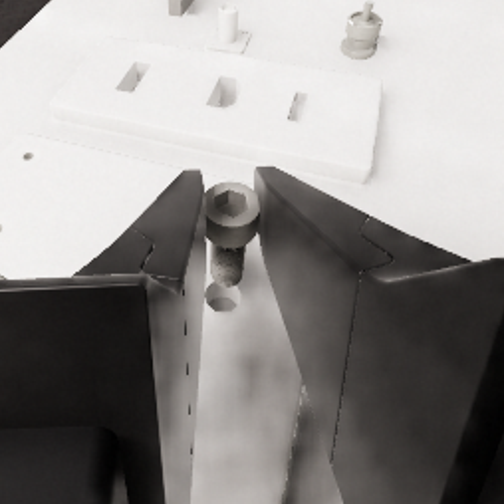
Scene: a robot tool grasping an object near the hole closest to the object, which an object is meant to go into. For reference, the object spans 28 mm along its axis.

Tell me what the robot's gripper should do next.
Shift the object 0.8 mm left and 4.1 mm closer to the camera. Then slide it straight in.
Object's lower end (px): (226, 273)
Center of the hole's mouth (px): (222, 295)
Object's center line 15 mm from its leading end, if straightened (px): (227, 239)
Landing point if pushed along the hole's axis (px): (226, 281)
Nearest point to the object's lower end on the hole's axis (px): (222, 287)
